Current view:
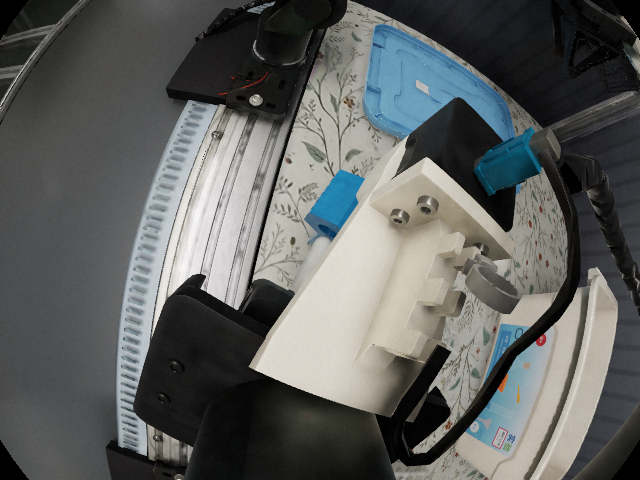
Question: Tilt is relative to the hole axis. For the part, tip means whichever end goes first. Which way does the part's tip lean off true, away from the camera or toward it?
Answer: Away

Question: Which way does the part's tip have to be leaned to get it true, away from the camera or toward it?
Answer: Toward

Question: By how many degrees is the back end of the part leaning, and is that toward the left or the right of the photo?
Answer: 5°, toward the right.

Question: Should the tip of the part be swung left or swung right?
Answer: It should be swung right.

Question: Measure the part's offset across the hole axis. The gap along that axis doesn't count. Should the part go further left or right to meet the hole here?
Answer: left

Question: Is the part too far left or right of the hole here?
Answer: right

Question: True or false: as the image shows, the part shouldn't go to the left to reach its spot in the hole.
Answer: False
